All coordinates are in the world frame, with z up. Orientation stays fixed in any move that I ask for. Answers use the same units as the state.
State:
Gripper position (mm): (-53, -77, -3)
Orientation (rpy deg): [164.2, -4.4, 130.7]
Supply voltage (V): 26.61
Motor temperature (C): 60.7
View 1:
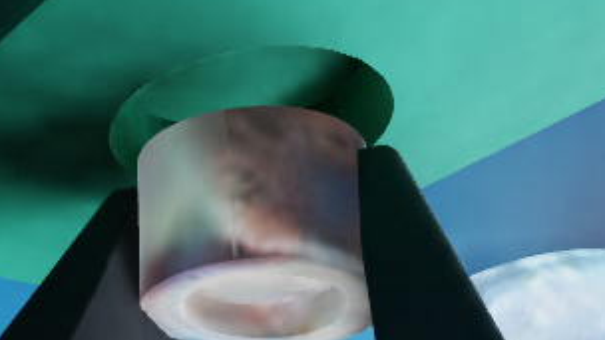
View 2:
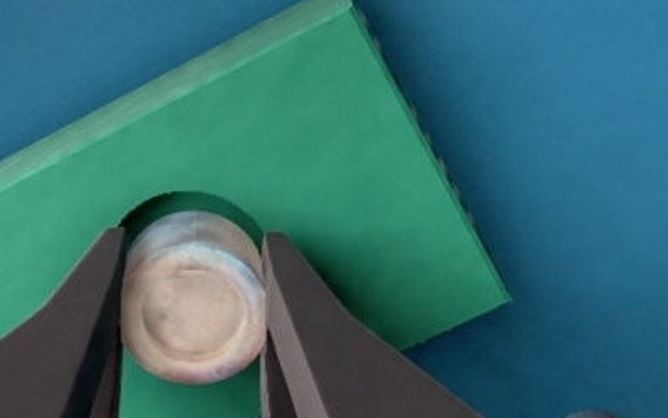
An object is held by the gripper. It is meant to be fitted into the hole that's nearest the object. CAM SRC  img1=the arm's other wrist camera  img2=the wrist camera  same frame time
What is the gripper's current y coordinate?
-77 mm
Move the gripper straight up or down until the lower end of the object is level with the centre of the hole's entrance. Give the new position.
(-53, -77, -6)
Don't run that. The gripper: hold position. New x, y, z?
(-53, -77, -3)
